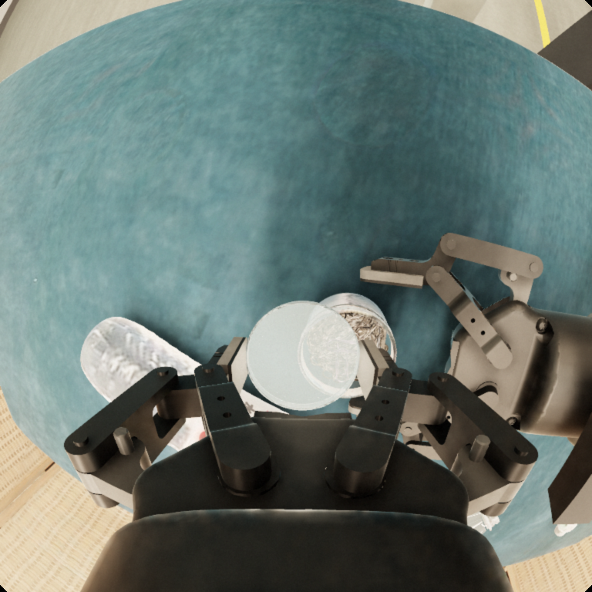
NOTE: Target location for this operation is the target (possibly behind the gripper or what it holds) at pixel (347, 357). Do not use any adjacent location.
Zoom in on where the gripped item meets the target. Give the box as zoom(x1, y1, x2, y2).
zoom(160, 220, 490, 550)
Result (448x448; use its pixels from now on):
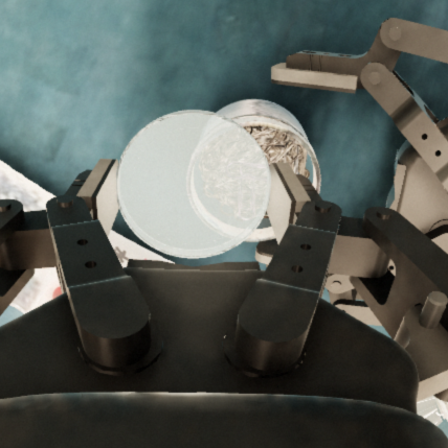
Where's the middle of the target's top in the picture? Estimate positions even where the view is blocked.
(253, 186)
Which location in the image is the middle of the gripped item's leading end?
(193, 184)
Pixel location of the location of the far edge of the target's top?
(243, 242)
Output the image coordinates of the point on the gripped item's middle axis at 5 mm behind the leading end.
(193, 188)
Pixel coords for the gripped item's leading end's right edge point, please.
(267, 190)
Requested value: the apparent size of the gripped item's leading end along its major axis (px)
149
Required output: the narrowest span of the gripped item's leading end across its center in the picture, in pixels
140
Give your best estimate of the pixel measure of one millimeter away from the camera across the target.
2.1
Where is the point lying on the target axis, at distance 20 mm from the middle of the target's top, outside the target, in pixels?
(254, 210)
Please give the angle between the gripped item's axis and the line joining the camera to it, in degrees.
19
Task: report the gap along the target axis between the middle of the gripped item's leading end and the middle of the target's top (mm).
6.6
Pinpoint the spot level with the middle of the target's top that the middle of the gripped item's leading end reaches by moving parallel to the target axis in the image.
(195, 177)
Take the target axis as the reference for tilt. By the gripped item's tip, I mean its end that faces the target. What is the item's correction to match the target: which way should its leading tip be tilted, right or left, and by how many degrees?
Right, 7 degrees
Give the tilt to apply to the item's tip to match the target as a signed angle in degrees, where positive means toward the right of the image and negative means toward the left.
+7°
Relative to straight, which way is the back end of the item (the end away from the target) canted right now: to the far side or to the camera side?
Camera side
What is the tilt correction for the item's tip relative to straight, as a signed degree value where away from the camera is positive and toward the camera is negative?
-8°
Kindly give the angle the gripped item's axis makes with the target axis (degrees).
11
